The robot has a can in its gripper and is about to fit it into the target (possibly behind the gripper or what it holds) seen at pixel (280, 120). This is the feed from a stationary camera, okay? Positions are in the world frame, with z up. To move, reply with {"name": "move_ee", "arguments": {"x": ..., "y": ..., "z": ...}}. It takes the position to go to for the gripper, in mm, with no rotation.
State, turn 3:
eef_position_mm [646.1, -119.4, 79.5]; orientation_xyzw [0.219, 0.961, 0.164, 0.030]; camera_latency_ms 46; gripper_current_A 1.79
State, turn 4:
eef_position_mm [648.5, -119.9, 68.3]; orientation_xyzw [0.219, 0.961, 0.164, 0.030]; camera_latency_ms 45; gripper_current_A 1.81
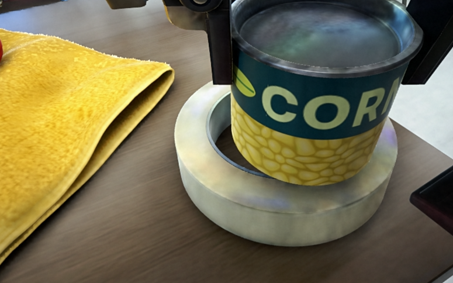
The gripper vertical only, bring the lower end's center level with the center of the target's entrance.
{"name": "move_ee", "arguments": {"x": 648.5, "y": -119.9, "z": 55.6}}

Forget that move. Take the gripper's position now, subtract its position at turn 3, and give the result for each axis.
[2.4, -0.5, -11.2]

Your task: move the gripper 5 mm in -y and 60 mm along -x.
{"name": "move_ee", "arguments": {"x": 588.5, "y": -124.9, "z": 68.3}}
